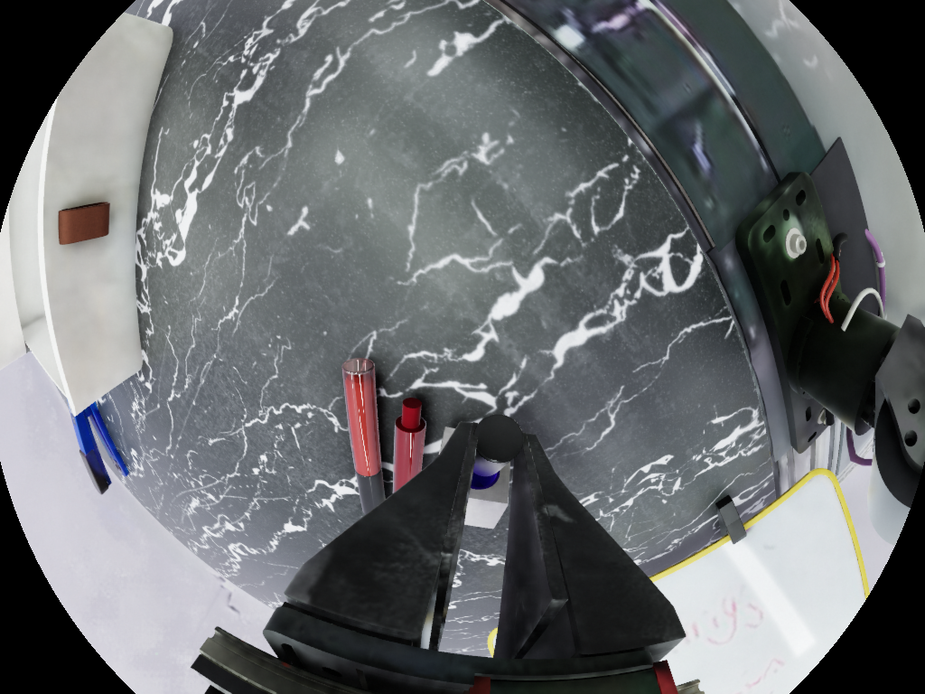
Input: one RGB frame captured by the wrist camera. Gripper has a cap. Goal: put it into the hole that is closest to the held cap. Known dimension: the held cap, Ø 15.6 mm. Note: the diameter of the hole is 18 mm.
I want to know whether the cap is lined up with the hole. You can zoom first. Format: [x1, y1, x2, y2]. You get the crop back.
[370, 370, 570, 570]
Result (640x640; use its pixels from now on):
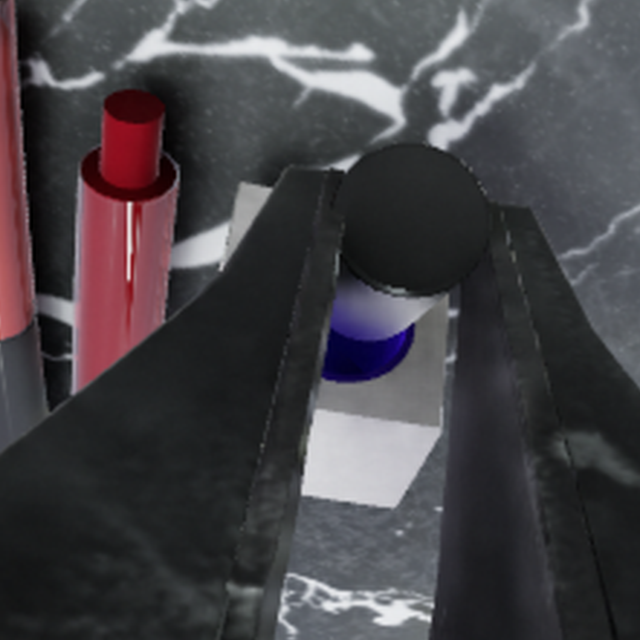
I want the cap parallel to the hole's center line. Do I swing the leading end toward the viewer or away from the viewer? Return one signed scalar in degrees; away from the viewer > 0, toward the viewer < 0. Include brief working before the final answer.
If it were straight, the cap would be seen about 35° from end-on
It's seen about 11° from end-on
Its back end leans 35 - 11 = 24° toward the viewer, so its leading end points away from the viewer
Answer: -24
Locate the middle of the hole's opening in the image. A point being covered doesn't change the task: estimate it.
(342, 318)
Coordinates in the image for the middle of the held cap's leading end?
(367, 283)
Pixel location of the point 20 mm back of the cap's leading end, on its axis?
(386, 255)
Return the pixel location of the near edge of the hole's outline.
(323, 371)
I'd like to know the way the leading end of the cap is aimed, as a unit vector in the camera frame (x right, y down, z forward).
[-0.04, 0.48, 0.88]
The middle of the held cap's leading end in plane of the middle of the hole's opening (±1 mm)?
No
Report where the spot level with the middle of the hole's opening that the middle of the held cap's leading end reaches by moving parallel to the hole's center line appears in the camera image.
(354, 321)
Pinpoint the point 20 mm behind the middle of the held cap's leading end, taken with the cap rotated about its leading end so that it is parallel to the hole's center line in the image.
(400, 190)
